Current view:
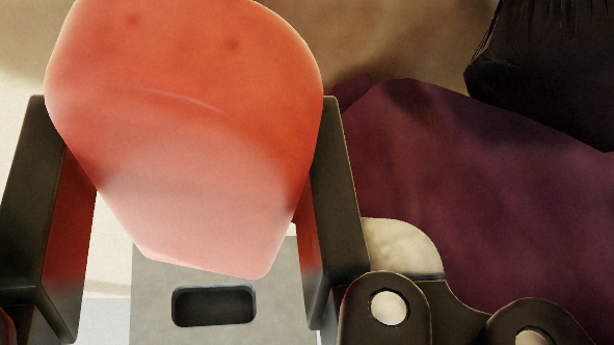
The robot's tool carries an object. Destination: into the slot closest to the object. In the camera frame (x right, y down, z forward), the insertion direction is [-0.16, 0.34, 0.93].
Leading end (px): [208, 238]
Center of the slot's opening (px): [214, 304]
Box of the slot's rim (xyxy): [171, 282, 256, 327]
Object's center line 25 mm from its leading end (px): [206, 219]
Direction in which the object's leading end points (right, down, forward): [-0.15, 0.30, 0.94]

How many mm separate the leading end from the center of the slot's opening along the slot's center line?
Can't tell exactly from nearly end-on: roughly 106 to 137 mm. A look from the side would settle it.
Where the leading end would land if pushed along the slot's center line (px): [211, 296]
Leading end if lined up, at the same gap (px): [213, 252]

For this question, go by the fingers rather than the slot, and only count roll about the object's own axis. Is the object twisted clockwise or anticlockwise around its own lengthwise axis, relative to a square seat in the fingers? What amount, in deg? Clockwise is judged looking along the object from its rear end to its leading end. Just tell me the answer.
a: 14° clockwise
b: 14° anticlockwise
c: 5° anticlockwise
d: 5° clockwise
a

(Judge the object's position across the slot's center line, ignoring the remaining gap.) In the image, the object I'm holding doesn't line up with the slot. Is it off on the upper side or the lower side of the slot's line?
upper

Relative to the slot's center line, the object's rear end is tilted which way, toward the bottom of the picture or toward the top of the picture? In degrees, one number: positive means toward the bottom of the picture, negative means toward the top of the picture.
2

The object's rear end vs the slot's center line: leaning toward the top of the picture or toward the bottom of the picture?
Down

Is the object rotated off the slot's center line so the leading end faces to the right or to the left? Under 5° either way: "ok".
ok

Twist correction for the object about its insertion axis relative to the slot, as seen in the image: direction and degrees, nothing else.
counterclockwise 14°

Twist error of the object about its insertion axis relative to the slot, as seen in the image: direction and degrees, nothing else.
clockwise 14°
